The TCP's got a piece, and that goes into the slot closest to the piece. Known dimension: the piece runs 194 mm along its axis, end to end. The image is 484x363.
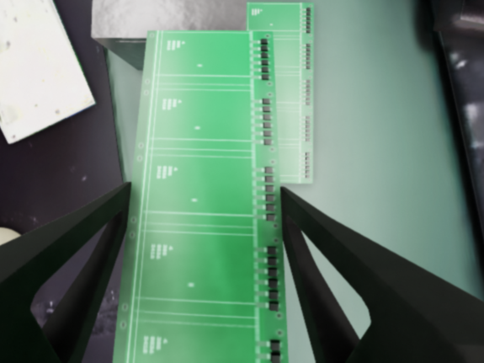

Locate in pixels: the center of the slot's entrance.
(168, 41)
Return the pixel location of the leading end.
(209, 31)
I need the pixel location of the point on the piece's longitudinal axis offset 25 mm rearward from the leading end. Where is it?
(208, 67)
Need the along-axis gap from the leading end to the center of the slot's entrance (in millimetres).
1.1
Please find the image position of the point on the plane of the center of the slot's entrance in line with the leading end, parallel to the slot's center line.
(209, 29)
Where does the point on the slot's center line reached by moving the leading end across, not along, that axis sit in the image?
(168, 43)
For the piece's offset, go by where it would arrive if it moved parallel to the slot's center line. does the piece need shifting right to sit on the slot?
no
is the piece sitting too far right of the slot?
yes
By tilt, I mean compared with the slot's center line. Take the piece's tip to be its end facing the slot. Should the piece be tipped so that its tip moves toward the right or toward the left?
Its tip should move toward the left.
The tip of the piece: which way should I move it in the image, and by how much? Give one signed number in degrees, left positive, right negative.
2°
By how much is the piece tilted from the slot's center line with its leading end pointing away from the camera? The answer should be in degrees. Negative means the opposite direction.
11
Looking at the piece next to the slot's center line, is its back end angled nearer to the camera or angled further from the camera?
nearer
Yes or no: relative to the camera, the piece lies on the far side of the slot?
No
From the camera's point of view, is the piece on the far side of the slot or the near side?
The near side
